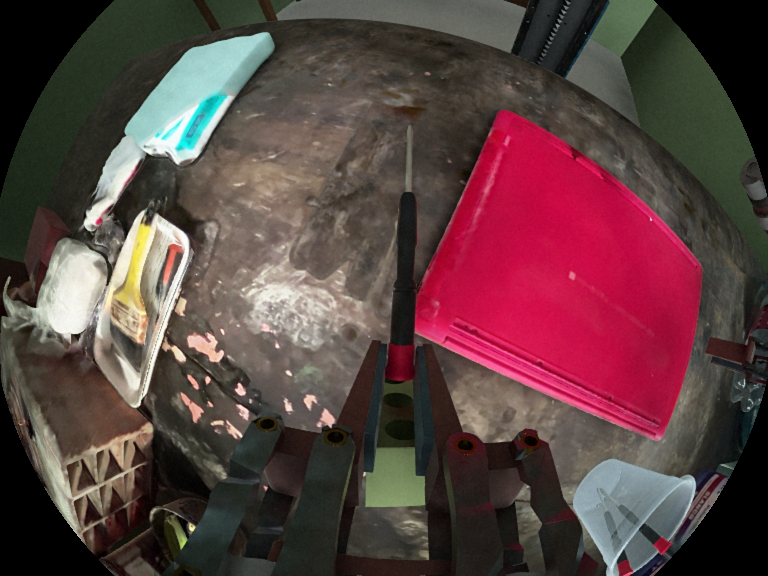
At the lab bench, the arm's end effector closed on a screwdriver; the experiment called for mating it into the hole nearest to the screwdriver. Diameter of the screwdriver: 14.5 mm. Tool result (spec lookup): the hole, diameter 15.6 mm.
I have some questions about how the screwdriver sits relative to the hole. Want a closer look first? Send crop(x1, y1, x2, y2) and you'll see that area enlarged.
crop(300, 230, 510, 440)
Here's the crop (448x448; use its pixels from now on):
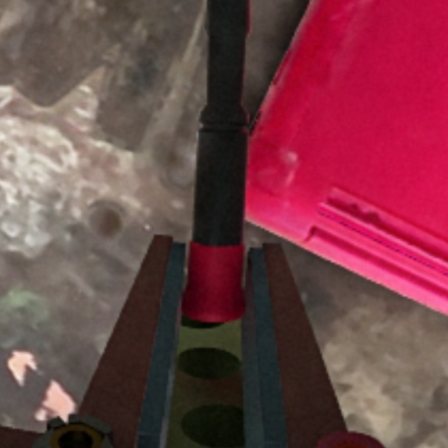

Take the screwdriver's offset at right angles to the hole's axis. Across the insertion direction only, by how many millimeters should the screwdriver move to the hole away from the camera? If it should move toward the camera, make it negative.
+7.7 mm

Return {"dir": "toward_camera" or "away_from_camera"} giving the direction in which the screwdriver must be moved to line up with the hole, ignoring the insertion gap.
{"dir": "away_from_camera"}

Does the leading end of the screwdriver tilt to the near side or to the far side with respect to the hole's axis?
Near side

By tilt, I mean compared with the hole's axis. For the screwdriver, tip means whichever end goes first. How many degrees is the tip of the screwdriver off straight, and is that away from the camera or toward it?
6.7°, toward the camera
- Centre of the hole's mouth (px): (208, 362)
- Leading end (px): (212, 312)
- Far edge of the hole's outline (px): (209, 347)
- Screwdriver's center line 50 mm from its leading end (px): (225, 79)
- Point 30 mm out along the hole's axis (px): (217, 245)
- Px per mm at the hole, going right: 4.2
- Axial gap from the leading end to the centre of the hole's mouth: 17.2 mm
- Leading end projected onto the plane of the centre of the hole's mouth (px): (207, 378)
